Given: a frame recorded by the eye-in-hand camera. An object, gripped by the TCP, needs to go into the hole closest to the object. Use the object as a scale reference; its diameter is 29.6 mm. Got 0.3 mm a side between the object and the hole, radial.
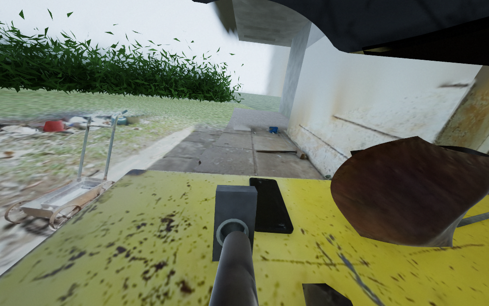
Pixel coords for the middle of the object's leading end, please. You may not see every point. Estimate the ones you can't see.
[236, 245]

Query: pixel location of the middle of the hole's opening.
[232, 234]

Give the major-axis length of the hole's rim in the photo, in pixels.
27

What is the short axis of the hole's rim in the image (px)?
24

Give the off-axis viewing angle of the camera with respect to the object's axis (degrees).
25

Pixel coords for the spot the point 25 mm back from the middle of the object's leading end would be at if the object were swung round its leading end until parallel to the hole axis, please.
[238, 264]

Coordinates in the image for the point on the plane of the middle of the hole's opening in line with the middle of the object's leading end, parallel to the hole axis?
[236, 240]

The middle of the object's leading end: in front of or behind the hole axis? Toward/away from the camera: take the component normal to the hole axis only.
behind

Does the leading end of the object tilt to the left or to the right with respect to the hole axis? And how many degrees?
4° right

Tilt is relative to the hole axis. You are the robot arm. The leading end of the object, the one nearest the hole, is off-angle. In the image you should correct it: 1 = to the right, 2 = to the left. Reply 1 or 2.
2

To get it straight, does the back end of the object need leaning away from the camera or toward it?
Away from the camera
